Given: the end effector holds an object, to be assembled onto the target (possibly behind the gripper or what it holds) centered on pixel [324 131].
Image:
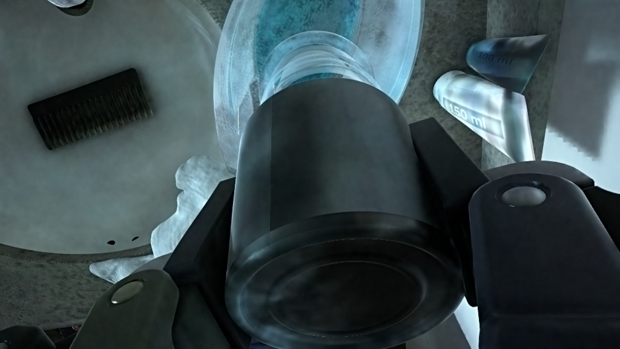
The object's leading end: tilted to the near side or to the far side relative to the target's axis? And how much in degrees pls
near side, 13.7°

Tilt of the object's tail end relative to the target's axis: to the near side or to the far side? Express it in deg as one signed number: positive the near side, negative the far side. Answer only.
-13.7
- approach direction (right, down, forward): [-0.03, -0.46, 0.89]
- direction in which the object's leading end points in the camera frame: [-0.05, -0.65, 0.76]
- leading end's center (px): (325, 153)
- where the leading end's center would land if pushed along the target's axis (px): (323, 143)
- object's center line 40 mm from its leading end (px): (344, 296)

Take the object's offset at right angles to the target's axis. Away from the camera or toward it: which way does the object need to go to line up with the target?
toward
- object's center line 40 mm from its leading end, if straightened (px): (342, 257)
